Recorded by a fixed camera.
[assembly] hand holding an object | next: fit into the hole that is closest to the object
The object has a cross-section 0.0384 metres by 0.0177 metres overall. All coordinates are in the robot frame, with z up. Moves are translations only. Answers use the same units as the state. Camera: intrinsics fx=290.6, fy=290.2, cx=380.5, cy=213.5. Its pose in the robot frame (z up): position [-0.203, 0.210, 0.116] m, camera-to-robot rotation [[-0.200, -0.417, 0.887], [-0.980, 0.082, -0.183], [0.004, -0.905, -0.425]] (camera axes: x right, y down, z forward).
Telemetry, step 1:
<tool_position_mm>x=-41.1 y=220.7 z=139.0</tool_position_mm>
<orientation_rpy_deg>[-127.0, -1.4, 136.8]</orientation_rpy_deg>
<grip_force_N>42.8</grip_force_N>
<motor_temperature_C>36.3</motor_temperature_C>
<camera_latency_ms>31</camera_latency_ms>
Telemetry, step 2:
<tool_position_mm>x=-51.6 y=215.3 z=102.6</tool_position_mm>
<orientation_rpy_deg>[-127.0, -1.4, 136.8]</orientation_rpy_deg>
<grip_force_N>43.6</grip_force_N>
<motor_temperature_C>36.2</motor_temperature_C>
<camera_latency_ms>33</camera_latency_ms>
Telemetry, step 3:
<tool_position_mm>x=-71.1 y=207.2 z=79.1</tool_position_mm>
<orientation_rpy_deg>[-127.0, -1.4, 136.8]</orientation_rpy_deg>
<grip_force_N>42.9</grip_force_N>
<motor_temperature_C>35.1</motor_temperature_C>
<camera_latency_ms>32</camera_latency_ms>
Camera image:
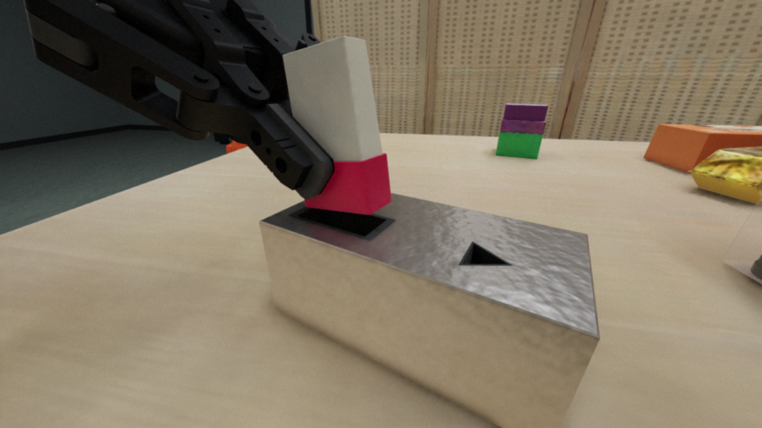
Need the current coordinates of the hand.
x=-71.1 y=207.2 z=79.1
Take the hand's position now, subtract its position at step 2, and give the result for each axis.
x=-19.5 y=-8.1 z=-23.5
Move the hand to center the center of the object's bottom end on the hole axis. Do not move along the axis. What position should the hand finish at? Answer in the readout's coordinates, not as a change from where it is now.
x=-68.5 y=210.4 z=79.1
